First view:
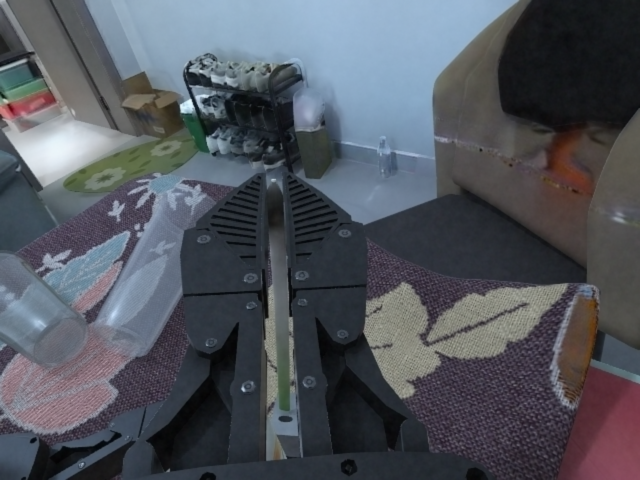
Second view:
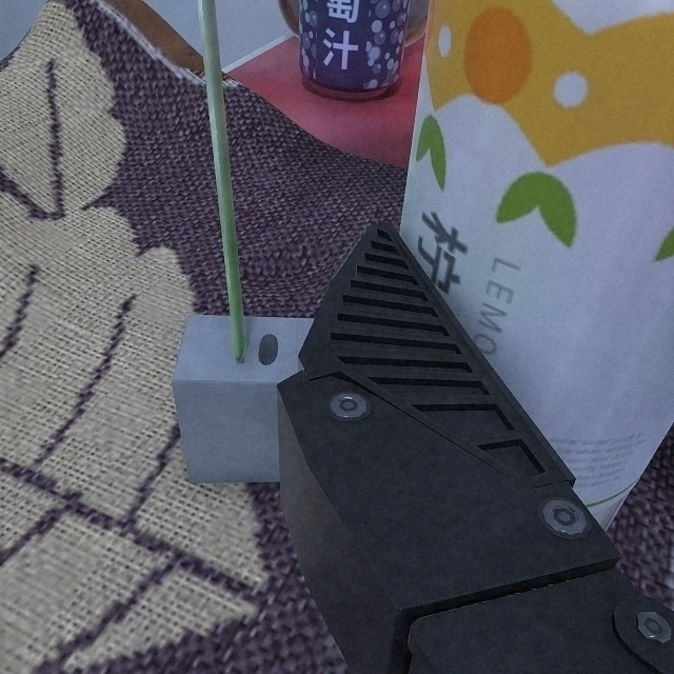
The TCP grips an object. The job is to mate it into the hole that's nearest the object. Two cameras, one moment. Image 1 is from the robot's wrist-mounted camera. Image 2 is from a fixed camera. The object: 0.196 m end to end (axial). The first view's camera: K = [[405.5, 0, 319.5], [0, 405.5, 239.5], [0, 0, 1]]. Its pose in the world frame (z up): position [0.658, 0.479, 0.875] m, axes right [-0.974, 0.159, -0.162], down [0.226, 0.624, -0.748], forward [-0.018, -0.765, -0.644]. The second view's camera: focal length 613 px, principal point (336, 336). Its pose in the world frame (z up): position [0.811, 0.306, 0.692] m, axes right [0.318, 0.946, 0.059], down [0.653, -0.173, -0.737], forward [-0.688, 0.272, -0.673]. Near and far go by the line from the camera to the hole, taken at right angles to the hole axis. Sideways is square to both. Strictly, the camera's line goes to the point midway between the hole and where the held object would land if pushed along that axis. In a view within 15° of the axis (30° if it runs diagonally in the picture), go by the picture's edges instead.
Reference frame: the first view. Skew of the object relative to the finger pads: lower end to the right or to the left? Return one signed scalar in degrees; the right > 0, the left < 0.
0

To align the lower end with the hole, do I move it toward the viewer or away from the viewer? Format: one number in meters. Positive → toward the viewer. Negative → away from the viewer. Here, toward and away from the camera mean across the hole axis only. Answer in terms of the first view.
0.0063

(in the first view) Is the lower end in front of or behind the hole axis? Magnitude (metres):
behind, 0.0063 m

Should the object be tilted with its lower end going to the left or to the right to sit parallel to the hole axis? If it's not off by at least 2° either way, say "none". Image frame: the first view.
right

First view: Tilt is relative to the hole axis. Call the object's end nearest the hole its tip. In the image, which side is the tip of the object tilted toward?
Left
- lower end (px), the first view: (284, 409)
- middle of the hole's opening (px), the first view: (285, 419)
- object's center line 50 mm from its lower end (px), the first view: (282, 371)
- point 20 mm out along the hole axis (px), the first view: (279, 405)
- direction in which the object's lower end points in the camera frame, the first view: [-0.03, 0.77, 0.63]
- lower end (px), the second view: (240, 351)
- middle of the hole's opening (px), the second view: (268, 349)
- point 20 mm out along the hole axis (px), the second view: (267, 282)
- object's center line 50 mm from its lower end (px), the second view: (219, 133)
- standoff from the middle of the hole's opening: 0.0009 m
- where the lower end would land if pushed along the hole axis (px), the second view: (240, 354)
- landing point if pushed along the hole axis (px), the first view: (284, 410)

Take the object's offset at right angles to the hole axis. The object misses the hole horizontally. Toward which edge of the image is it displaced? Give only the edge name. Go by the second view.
left

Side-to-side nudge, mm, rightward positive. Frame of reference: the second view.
6.5 mm
